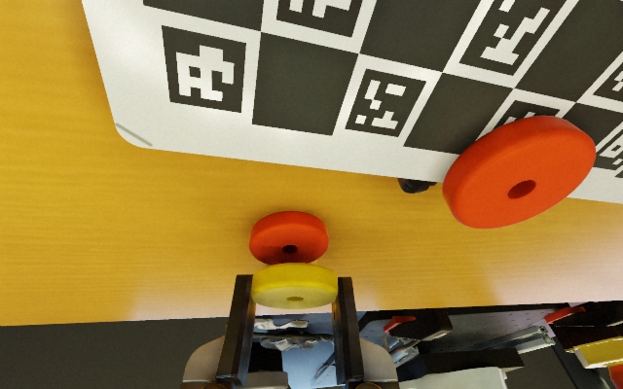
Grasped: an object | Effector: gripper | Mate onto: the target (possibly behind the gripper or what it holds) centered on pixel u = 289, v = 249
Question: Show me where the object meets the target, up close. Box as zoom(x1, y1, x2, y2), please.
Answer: zoom(190, 150, 370, 330)
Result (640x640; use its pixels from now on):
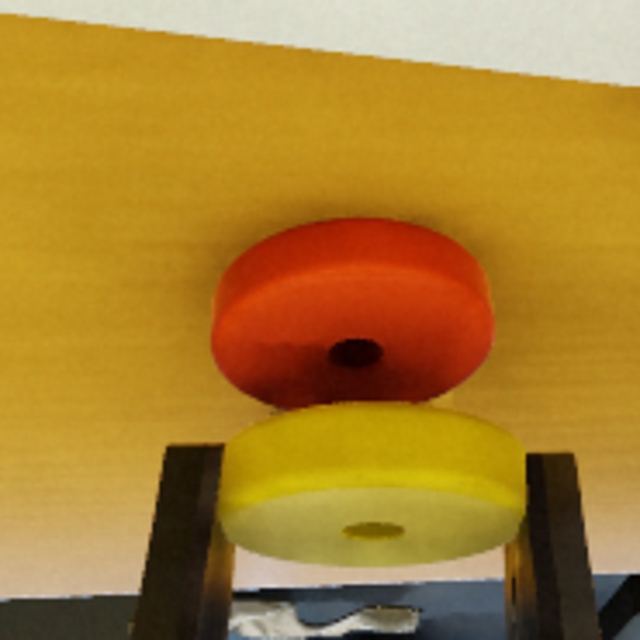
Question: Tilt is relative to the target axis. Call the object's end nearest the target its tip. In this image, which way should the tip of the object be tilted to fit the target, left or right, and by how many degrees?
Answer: Left, 4 degrees
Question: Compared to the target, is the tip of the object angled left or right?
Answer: Right.
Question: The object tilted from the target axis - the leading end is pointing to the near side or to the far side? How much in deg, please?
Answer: 6 degrees to the near side
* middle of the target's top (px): (355, 354)
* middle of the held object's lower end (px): (374, 455)
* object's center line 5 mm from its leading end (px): (373, 496)
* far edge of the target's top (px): (359, 420)
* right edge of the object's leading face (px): (526, 453)
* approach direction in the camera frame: [-0.09, -0.75, 0.66]
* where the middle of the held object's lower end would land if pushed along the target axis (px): (368, 354)
